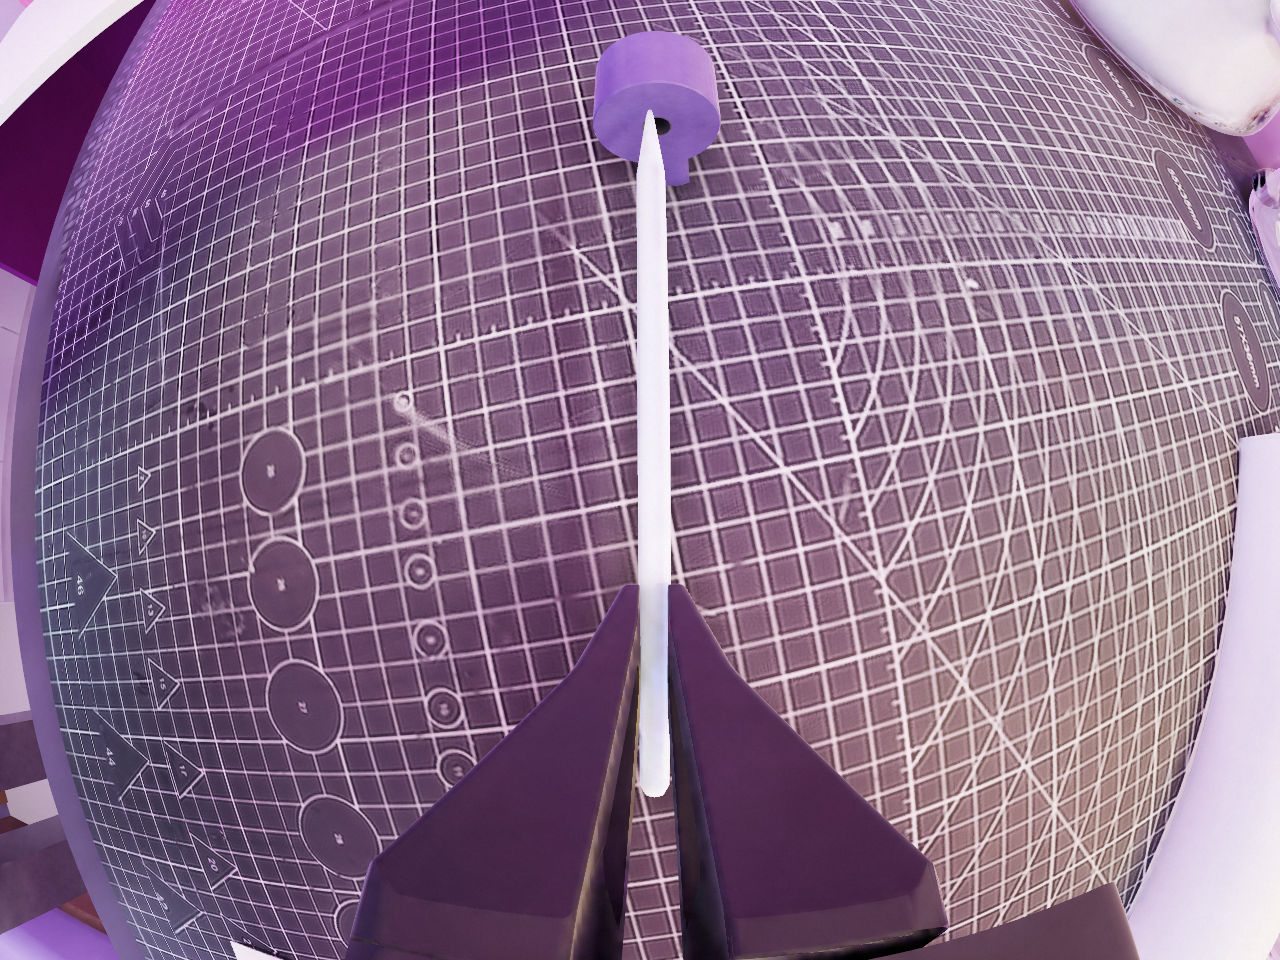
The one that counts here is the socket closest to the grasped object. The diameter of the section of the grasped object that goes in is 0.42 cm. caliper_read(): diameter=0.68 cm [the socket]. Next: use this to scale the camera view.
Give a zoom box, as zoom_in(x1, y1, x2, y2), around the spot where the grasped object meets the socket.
zoom_in(560, 20, 740, 200)
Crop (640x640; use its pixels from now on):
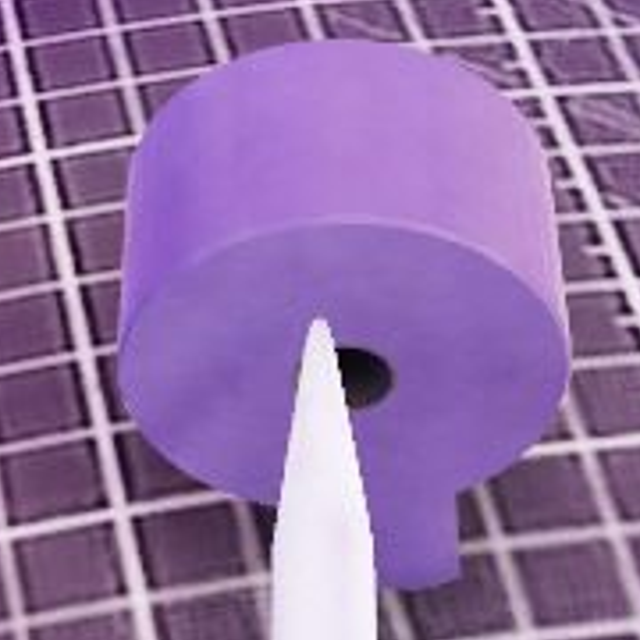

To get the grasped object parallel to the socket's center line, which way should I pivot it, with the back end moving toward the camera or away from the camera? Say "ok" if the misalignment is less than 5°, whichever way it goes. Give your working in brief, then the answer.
Leading end at [319, 322]
10 mm back along its center line: [321, 439]
If it were straight, that would be at [321, 428]
The difference has a component of 12.3 px away from the camera
At about 9.99 px/mm, that's 12.3 / 9.99 = 1.2 mm
Its back end leans asin(1.2 / 10) = 7° that way, so its leading end points toward the camera
Final answer: Toward

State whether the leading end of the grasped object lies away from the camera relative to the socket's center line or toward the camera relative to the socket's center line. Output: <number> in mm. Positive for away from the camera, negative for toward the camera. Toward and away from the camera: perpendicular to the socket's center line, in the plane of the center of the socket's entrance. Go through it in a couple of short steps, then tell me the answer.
Leading end at [319, 322], socket at [344, 379]
Gap along the axis ≈ 3.0 mm
Pushed straight in, it lands at [318, 293]
Its miss has a component of 86.6 px toward the camera
Scale that way ≈ 9.67 px/mm
Offset = 86.6 / 9.67 = 9.0 mm
Final answer: -9.0

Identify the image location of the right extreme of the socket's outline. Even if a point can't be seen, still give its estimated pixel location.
[393, 378]

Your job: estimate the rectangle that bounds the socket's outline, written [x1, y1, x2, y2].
[297, 346, 392, 410]

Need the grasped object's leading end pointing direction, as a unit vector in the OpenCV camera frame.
[-0.01, -1.00, 0.01]

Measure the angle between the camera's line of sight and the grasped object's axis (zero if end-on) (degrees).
52°

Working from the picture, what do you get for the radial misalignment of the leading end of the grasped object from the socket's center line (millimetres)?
9.1 mm
